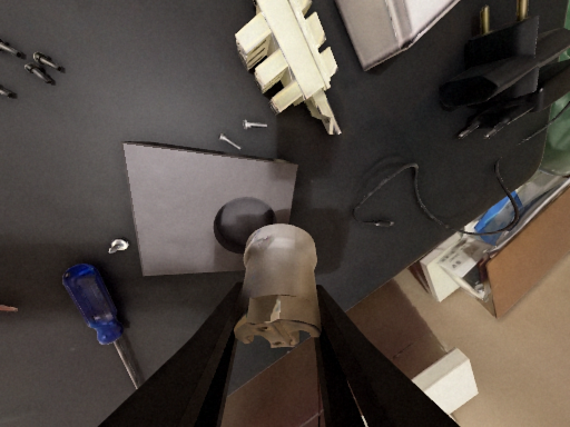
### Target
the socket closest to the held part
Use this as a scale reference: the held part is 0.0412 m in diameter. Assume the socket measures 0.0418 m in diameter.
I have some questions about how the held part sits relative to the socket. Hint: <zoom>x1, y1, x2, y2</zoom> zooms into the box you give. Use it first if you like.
<zoom>200, 100, 400, 300</zoom>
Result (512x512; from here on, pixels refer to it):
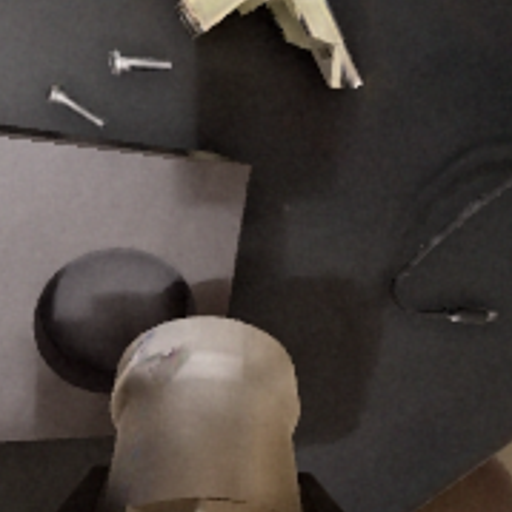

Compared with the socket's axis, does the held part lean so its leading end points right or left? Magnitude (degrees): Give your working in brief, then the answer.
Leading end at [206, 379]
20 mm back along its center line: [204, 458]
If it were straight, that would be at [231, 436]
The difference has a component of 31.2 px left
At about 5.17 px/mm, that's 31.2 / 5.17 = 6.0 mm
Its rear end leans asin(6.0 / 20) = 17° that way, so its leading end points right
=> 17° right

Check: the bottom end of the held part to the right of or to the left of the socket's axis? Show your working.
Leading end at [206, 379], socket at [119, 325]
Gap along the axis ≈ 20.4 mm
Pushed straight in, it lands at [188, 339]
Its miss has a component of 62.4 px right
Scale that way ≈ 3.81 px/mm
Offset = 62.4 / 3.81 = 16.4 mm
=> right

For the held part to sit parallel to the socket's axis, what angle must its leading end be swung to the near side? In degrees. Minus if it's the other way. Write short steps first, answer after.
If it were straight, the held part would be seen about 36° from end-on
It's seen about 50° from end-on
Its rear end leans 50 - 36 = 14° to the far side, so its leading end points to the near side
=> -14

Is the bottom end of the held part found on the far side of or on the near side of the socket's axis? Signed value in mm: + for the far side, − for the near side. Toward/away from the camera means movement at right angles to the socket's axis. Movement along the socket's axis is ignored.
10.1

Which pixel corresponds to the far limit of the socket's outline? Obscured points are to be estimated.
[140, 389]

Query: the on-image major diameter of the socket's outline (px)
164

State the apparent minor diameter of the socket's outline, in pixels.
145

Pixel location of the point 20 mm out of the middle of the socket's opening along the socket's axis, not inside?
[124, 365]

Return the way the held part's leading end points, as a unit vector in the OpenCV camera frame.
[0.00, -0.62, 0.78]

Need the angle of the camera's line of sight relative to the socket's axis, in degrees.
26
